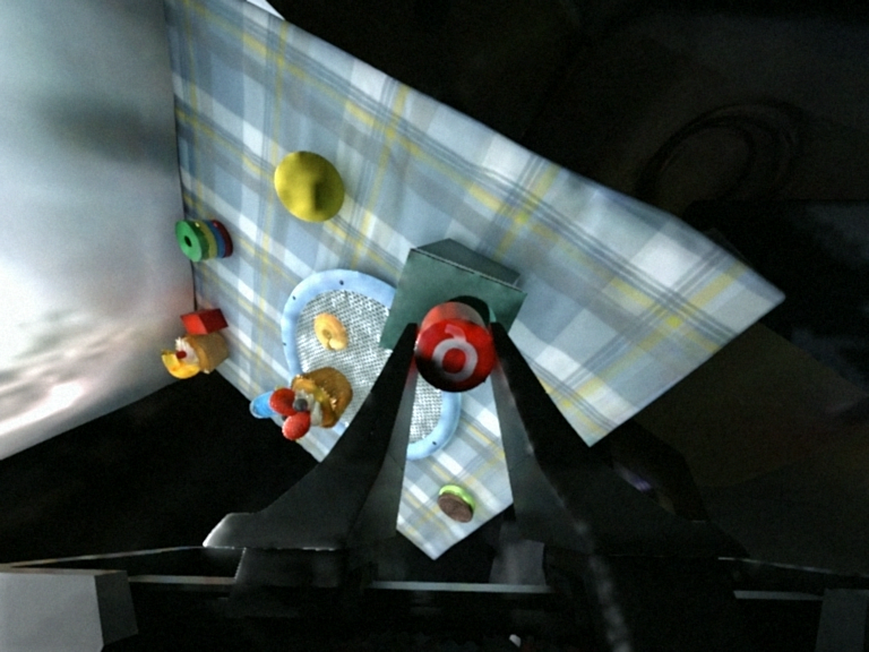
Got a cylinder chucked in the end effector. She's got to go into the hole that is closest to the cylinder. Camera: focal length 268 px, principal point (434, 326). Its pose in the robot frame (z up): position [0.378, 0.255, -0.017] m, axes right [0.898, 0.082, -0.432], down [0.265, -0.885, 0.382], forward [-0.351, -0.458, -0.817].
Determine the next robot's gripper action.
Shift the cylinder 6 mm to the right and 3 mm further from the camera. Then push it straight in.

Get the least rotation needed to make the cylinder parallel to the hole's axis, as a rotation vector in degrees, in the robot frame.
[0, 1, 0]

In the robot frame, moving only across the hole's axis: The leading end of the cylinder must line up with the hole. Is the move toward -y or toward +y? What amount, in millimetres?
1 mm -y

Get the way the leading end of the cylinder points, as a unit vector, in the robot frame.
[-0.38, -0.18, -0.91]

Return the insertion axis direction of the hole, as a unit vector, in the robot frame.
[-0.39, -0.18, -0.90]
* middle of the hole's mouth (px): (464, 326)
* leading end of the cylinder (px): (452, 332)
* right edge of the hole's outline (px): (495, 319)
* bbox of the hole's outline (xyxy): [433, 295, 495, 354]
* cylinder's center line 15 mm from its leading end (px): (453, 344)
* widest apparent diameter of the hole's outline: 62 px
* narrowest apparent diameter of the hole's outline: 59 px
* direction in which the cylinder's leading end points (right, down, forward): [0.04, -0.29, 0.96]
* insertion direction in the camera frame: [0.02, -0.29, 0.96]
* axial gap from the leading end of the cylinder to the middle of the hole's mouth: 17 mm
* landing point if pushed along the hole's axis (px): (451, 323)
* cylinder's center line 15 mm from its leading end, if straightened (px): (454, 344)
